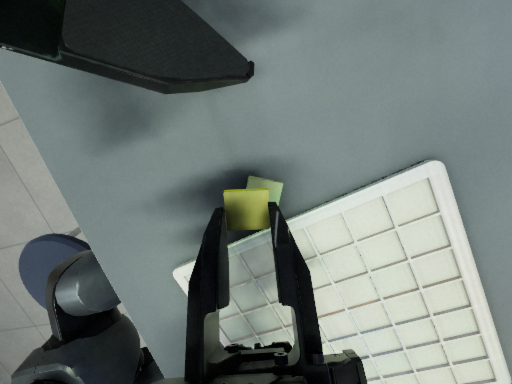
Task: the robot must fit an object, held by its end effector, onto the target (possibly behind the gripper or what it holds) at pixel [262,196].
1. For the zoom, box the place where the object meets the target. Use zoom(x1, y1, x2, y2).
zoom(210, 150, 310, 250)
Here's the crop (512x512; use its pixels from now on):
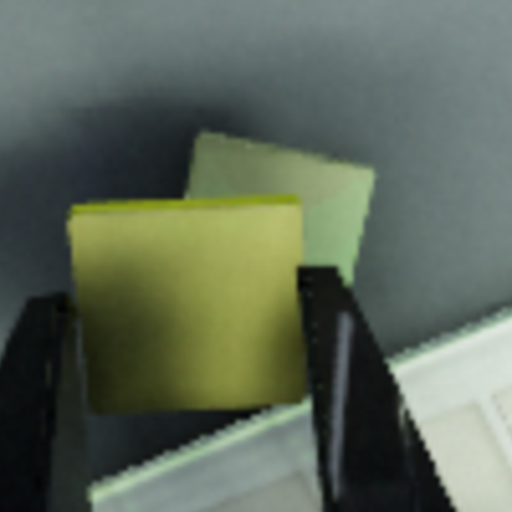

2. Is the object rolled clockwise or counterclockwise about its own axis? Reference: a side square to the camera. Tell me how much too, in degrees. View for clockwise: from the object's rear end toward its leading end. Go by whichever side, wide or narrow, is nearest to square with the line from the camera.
Counterclockwise, 5°

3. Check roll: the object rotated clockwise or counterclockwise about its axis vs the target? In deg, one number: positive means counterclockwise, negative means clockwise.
12

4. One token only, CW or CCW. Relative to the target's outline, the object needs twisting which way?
CW

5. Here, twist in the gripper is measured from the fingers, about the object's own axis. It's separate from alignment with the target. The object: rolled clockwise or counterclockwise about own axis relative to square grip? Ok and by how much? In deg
Clockwise, 2°
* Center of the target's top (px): (268, 237)
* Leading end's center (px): (192, 301)
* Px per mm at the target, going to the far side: 6.3
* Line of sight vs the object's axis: 27°
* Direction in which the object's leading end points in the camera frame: [-0.02, -0.38, 0.92]
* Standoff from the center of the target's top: 32 mm
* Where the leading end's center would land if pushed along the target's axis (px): (226, 219)
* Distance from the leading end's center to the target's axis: 7 mm
